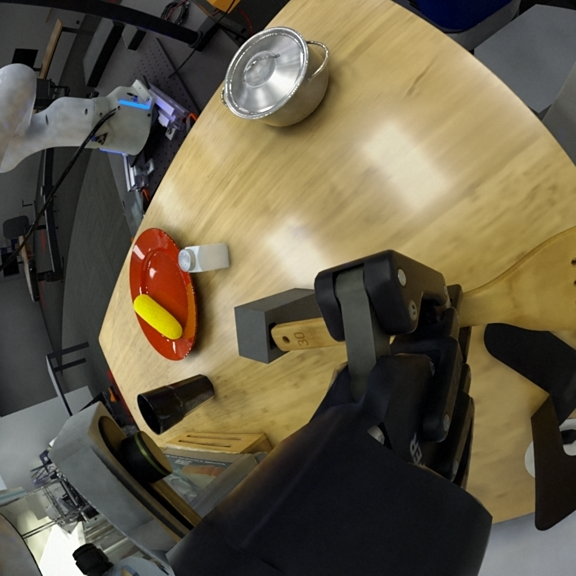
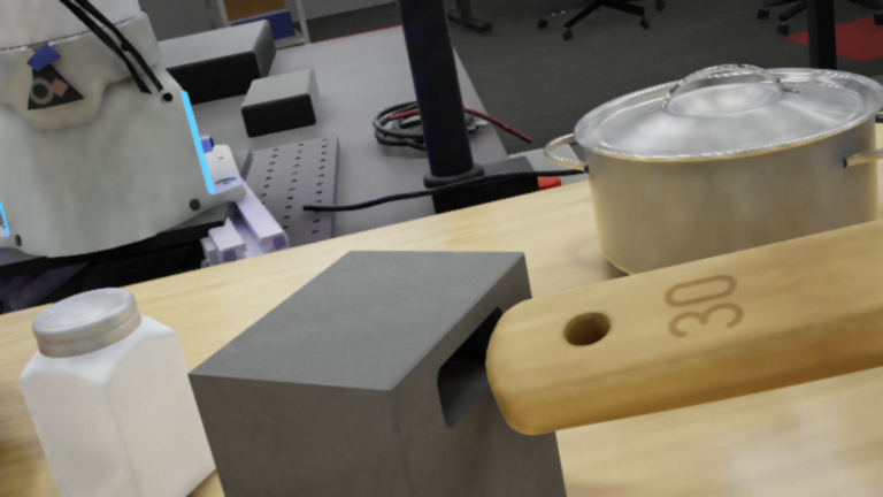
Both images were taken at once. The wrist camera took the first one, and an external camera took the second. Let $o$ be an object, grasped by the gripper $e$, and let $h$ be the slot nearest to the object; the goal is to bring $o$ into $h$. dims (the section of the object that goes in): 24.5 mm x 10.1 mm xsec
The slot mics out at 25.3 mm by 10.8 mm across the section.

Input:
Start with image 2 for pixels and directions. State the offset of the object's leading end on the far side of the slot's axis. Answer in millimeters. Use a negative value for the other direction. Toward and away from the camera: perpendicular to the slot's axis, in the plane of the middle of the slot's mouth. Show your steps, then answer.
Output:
Image 2: leading end at [491, 372], slot at [475, 365]
Image 1: leading end at [276, 338], slot at [273, 336]
Let g be the gap along the axis, d the offset away from image 2's camera, and s the offset downward in image 2
s ≈ 1.1 mm
In image 2 it looks 2.7 mm out along the axis: 0.89 g + 0.46 d = 2.7
In image 1 it looks 1.6 mm across the axis (down is positive): -1.0 d + 0.09 s = 1.6
Solving: g = 3.8 mm, d = -1.5 mm
=> -1.5

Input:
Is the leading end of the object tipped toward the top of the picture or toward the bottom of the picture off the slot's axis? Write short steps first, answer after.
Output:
Leading end at [491, 372]
50 mm back along its center line: [808, 311]
If it were straight, that would be at [811, 395]
The difference has a component of 86.1 px toward the top of the picture
At about 6.91 px/mm, that's 86.1 / 6.91 = 12.5 mm
Its tail end leans asin(12.5 / 50) = 14° that way, so its leading end points toward the bottom of the picture
=> down

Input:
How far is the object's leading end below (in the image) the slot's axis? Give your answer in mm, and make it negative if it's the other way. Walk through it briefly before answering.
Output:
Leading end at [491, 372], slot at [475, 365]
Gap along the axis ≈ 3.8 mm
Pushed straight in, it lands at [470, 371]
Its miss has a component of 6.5 px toward the bottom of the picture
Scale that way ≈ 6.1 px/mm
Offset = 6.5 / 6.1 = 1.1 mm
=> 1.1

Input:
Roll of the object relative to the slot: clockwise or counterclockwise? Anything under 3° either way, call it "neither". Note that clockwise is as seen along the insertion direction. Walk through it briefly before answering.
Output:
Across its leading end, its midline runs from [483, 352] to [499, 392]
Matched to the slot, that would run from [483, 348] to [498, 396]
So it's rolled about 15° counterclockwise
=> counterclockwise

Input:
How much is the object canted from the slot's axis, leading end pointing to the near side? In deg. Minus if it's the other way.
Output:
12

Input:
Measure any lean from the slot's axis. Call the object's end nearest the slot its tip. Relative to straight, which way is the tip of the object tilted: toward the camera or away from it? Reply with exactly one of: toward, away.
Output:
toward
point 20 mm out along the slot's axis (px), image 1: [290, 339]
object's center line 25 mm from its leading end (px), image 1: [295, 335]
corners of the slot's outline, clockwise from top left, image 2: [500, 302], [510, 358], [447, 433], [434, 373]
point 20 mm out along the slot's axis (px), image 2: [588, 372]
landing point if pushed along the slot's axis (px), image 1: [273, 337]

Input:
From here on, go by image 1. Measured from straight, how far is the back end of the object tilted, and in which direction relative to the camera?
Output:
14°, toward the camera

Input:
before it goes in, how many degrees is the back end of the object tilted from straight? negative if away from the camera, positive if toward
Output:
+14°
